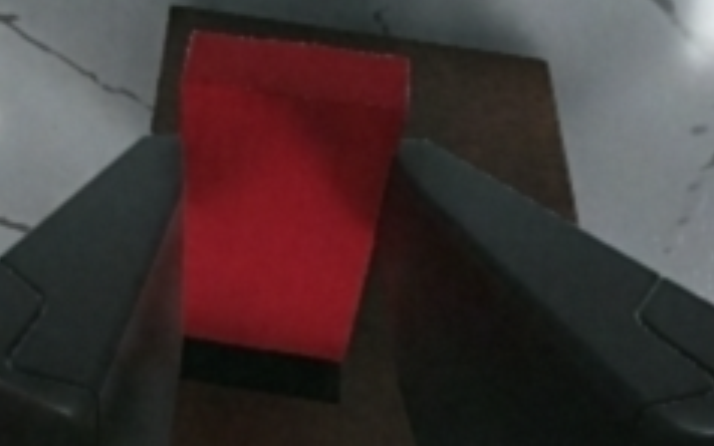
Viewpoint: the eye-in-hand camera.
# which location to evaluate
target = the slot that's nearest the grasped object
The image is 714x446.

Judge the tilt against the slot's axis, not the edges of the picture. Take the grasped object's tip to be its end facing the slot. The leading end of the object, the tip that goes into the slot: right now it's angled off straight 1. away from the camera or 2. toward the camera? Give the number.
1
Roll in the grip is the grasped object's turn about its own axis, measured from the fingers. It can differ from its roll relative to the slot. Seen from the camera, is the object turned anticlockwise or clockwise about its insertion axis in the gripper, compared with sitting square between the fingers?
Clockwise
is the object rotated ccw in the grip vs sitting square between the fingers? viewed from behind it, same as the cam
no
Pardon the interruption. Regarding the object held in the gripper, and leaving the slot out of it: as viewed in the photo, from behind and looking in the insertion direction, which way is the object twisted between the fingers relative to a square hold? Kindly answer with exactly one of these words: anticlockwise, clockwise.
clockwise
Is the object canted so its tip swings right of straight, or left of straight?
Right
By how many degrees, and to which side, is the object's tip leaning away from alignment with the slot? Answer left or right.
4 degrees, right
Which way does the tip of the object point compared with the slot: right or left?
Right
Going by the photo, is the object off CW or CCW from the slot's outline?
It's off 3° CW.
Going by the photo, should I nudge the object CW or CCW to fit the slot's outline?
Nudge it 3° CCW.
